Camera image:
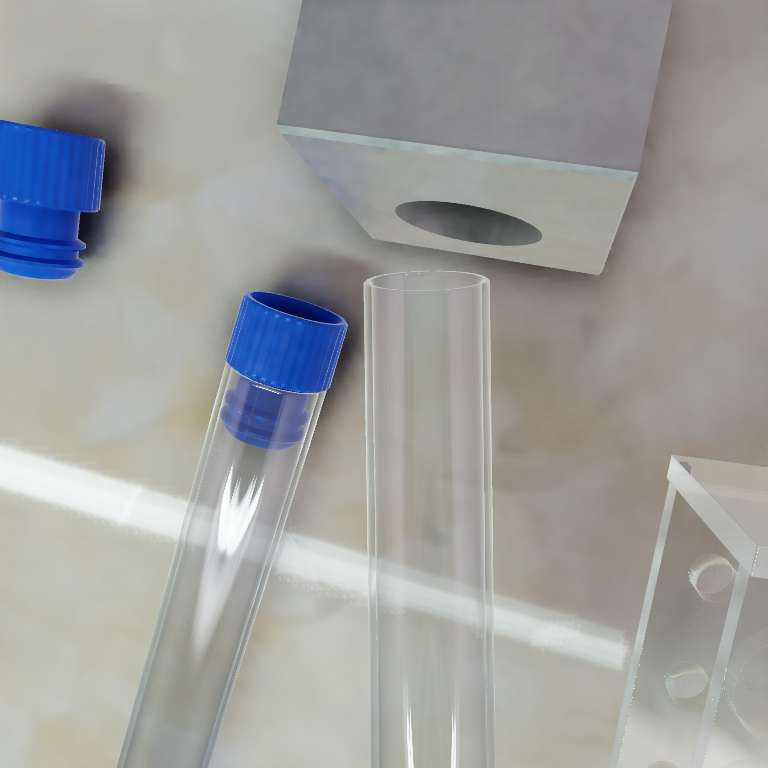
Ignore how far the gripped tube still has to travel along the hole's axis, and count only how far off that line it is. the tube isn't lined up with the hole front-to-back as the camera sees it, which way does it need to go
forward, toward the camera
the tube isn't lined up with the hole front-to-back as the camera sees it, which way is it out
back, away from the camera
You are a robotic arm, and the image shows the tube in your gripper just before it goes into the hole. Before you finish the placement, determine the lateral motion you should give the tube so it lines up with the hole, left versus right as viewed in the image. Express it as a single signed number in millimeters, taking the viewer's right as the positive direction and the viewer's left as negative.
+3.5 mm
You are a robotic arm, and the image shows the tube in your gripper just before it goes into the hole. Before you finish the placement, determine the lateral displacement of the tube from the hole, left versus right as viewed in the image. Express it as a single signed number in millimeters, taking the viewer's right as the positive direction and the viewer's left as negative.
-3.5 mm
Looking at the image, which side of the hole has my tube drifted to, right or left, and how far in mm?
Left, 3.5 mm
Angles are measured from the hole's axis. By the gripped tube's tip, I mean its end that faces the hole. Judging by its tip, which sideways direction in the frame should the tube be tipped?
Right
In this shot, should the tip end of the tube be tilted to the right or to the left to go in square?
It should be tilted to the right.
